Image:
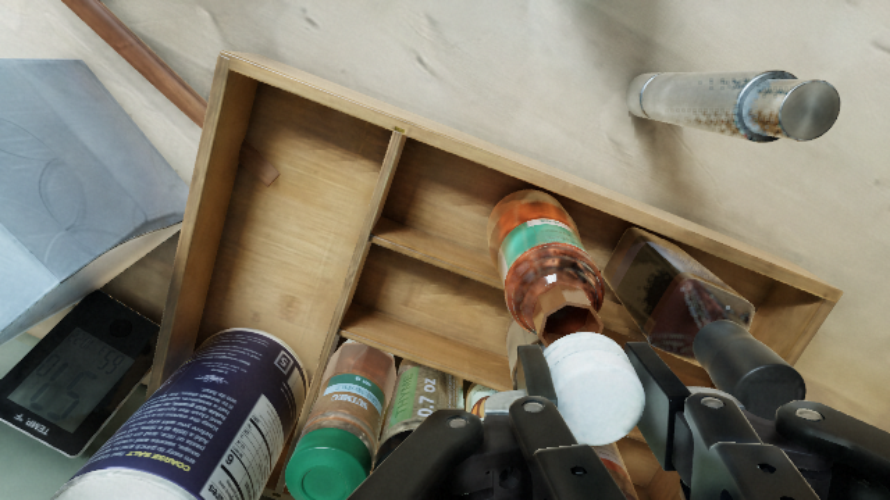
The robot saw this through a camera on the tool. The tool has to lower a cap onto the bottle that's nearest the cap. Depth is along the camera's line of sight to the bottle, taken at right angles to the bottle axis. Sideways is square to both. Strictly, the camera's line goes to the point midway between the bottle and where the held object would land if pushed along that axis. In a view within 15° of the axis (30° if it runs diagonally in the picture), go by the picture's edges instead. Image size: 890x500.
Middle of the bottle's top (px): (570, 330)
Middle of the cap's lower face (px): (582, 372)
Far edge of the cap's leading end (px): (597, 408)
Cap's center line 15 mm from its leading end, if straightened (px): (593, 399)
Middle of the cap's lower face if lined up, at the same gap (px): (587, 369)
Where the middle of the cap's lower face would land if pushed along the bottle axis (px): (566, 332)
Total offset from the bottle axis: 2.0 mm
